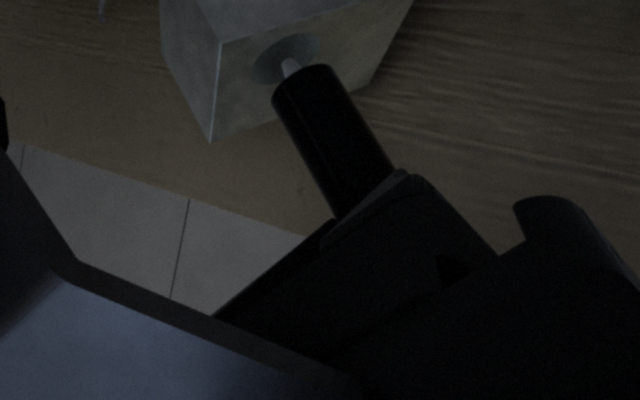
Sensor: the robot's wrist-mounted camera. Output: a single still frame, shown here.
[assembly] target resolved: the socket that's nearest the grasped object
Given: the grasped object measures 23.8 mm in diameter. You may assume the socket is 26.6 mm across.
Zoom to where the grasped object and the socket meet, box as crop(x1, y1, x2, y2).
crop(160, 0, 430, 270)
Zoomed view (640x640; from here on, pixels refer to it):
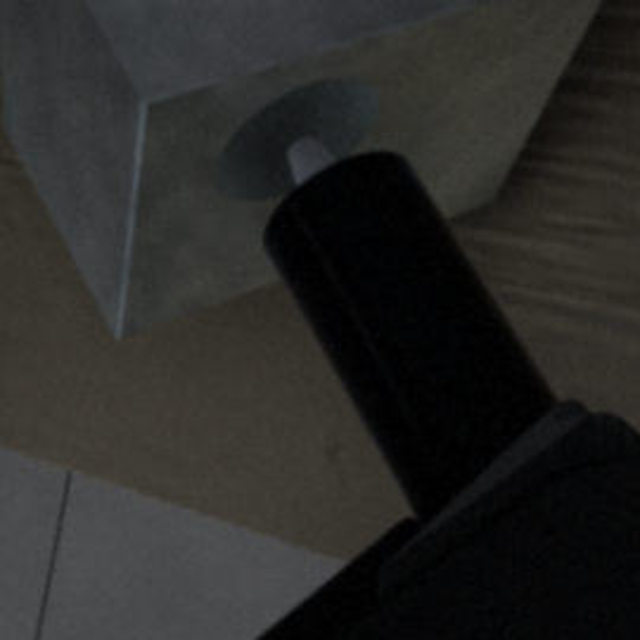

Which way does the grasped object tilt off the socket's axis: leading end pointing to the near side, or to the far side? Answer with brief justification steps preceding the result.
Leading end at (301, 147)
50 mm back along its center line: (472, 432)
If it were straight, that would be at (477, 439)
The difference has a component of 7.3 px to the near side
At about 1.69 px/mm, that's 7.3 / 1.69 = 4.3 mm
Its rear end leans asin(4.3 / 50) = 5° that way, so its leading end points to the far side
=> far side

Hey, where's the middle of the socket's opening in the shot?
(297, 142)

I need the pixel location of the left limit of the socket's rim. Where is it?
(219, 191)

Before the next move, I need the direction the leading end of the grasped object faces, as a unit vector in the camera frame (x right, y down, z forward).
[-0.47, -0.83, 0.32]

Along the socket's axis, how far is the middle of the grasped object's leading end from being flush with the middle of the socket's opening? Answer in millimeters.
1.2 mm

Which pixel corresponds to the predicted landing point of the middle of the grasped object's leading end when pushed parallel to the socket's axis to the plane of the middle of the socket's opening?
(297, 141)

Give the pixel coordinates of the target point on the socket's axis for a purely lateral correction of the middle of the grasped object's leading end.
(301, 148)
